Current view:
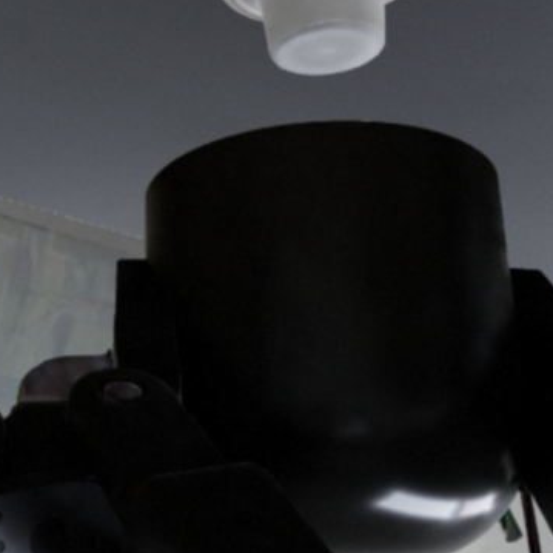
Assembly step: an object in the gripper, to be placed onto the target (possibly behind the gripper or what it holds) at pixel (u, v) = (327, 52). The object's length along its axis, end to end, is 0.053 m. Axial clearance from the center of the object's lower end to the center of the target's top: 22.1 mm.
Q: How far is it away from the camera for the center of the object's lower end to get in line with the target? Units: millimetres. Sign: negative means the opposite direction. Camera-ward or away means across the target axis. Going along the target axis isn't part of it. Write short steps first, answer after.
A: Leading end at (317, 198), target at (327, 52)
Gap along the axis ≈ 22.1 mm
Pushed straight on, it lands at (303, 66)
Its miss has a component of 10.1 px further from the camera
Scale that way ≈ 2.77 px/mm
Offset = 10.1 / 2.77 = 3.6 mm
Final answer: -3.6
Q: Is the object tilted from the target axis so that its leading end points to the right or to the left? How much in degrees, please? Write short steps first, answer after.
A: Leading end at (317, 198)
50 mm back along its center line: (339, 542)
If it were straight, that would be at (352, 544)
The difference has a component of 12.4 px to the left
At about 7.55 px/mm, that's 12.4 / 7.55 = 1.6 mm
Its tail end leans asin(1.6 / 50) = 2° that way, so its leading end points to the right
Final answer: right, 2°
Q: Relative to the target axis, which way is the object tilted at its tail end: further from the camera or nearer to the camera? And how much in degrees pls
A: nearer, 4°
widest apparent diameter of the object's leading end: 353 px
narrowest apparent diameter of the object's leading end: 136 px
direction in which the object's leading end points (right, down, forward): [0.02, -0.92, 0.40]
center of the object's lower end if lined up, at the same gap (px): (342, 187)
